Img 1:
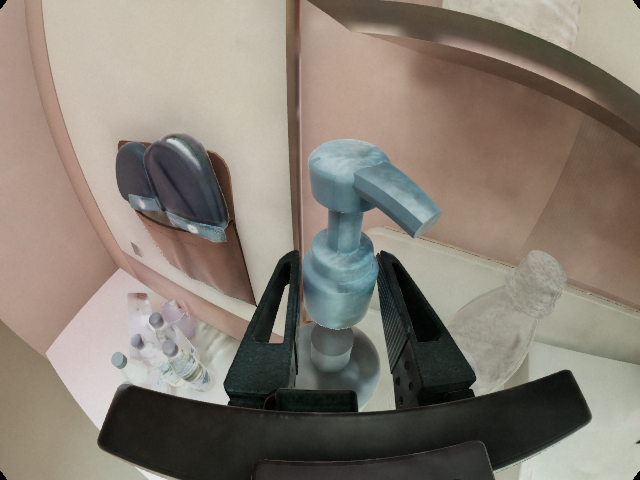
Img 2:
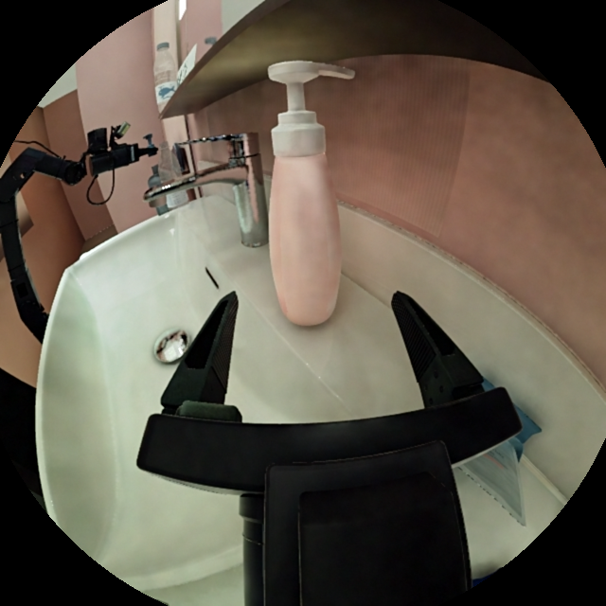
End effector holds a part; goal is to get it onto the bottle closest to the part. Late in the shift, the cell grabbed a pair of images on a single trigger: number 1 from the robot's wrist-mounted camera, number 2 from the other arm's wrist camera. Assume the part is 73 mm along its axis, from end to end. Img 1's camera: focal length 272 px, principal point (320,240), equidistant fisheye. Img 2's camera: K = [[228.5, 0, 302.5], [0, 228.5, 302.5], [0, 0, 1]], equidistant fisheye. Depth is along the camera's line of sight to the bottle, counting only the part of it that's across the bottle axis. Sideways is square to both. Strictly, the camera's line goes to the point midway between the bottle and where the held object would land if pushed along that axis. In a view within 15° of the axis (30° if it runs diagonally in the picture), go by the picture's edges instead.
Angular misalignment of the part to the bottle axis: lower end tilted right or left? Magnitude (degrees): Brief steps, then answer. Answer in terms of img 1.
Lower end at (336,301)
50 mm back along its center line: (345,212)
If it were straight, that would be at (346,212)
The difference has a component of 0.6 px left
At about 3.1 px/mm, that's 0.6 / 3.1 = 0.2 mm
Its upper end leans asin(0.2 / 50) = 0° that way
Answer: 0 deg

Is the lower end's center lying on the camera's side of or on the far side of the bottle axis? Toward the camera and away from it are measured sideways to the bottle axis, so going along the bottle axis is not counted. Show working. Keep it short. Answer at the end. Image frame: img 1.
Img 1: lower end at (336,301), bottle at (332,336)
Img 2: lower end at (153,155), bottle at (154,165)
Let g be the gap along the axis, d the offset away from img 1's camera, and s the offset to the right in img 1
s ≈ -0.1 mm
In img 1 it looks 16.2 mm out along the axis: 0.45 g + 0.89 d = 16.2
In img 2 it looks 32.1 mm out along the axis: 1.0 g + 0.02 d - 0.07 s = 32.1
Solving: g = 32.1 mm, d = 2.0 mm
Answer: far side
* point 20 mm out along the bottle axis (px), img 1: (334,318)
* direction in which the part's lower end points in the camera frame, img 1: [-0.02, 0.74, 0.68]
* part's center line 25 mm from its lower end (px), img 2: (151,148)
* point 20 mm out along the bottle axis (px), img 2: (153,159)
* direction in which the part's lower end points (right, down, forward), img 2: [0.03, 0.70, 0.71]
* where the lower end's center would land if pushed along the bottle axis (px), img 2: (155,165)
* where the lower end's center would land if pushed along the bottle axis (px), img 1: (332,333)

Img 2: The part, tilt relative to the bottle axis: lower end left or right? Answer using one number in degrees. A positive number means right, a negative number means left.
0

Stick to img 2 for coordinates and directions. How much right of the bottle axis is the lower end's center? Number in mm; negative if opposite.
+1.7
